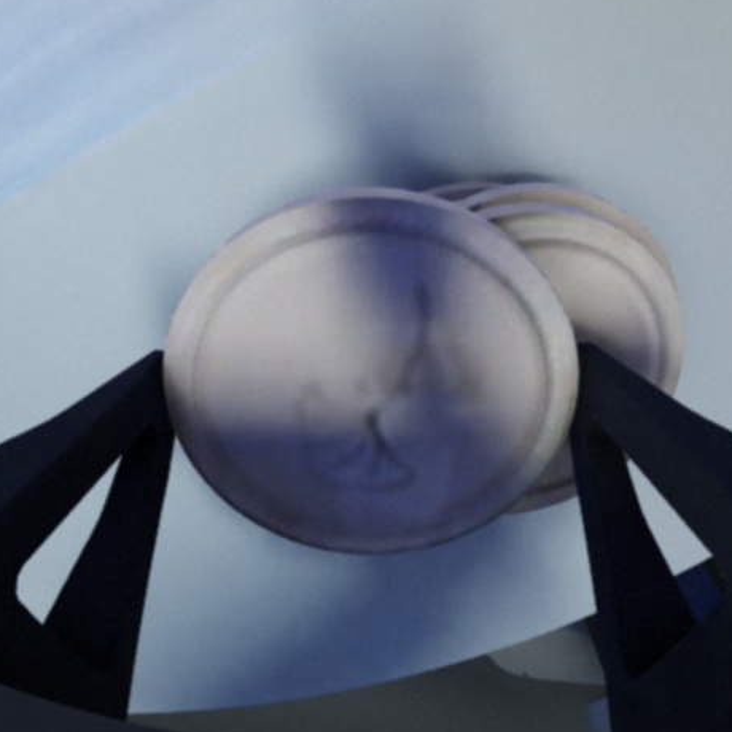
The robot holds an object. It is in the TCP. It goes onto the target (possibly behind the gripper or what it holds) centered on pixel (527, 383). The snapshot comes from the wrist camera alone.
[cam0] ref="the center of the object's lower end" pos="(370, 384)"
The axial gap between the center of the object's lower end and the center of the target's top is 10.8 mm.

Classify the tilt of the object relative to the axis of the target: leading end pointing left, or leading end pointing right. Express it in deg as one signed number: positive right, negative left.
1

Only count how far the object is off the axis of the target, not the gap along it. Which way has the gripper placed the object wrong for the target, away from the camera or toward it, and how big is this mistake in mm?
Toward the camera, 15.8 mm.

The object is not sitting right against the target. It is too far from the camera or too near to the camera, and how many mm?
Too near to the camera, by 15.8 mm.

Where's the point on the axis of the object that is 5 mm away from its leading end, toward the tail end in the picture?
(370, 397)

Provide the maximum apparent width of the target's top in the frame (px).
348

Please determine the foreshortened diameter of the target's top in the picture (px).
291

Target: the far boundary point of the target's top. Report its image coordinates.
(550, 509)

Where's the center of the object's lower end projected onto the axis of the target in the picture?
(539, 408)

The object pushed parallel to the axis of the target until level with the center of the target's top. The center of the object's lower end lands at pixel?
(370, 360)

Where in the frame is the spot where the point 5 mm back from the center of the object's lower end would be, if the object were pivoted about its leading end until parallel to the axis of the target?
(370, 397)
